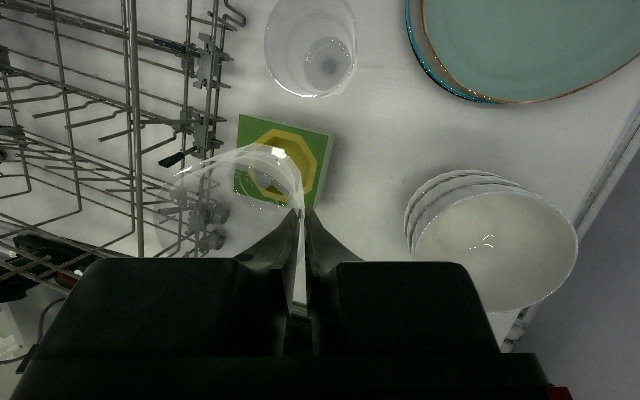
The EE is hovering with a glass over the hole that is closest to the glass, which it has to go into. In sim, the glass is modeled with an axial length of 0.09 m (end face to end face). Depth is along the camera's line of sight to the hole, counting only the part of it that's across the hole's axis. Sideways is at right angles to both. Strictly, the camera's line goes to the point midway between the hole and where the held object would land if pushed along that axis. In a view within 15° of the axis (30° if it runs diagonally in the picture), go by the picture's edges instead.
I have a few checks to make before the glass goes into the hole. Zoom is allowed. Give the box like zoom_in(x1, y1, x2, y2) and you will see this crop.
zoom_in(120, 60, 400, 340)
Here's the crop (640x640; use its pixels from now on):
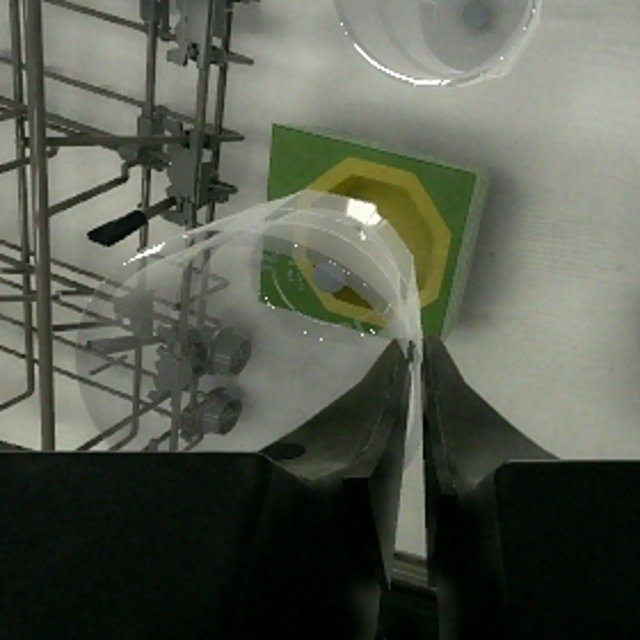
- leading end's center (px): (331, 272)
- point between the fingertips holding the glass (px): (415, 329)
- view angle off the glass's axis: 24 degrees
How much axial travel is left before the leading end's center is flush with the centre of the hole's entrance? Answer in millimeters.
Can't tell exactly at this size: about 54 to 83 mm. A closer look would settle it.
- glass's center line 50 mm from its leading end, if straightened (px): (261, 310)
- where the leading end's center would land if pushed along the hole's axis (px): (391, 239)
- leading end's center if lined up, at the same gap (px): (301, 279)
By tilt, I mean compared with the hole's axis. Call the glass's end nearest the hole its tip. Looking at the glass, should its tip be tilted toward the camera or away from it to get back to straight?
toward
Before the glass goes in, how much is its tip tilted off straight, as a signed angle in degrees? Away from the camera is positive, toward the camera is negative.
+9°
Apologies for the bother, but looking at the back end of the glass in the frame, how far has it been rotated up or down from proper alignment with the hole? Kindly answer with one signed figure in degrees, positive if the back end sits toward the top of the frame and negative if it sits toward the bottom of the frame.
-11°
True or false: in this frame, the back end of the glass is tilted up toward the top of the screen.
False
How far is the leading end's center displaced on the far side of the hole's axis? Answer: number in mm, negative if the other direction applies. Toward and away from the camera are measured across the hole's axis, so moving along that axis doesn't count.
-13.6
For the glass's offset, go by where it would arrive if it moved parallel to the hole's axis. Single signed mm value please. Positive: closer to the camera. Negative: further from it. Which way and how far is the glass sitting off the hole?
13.6
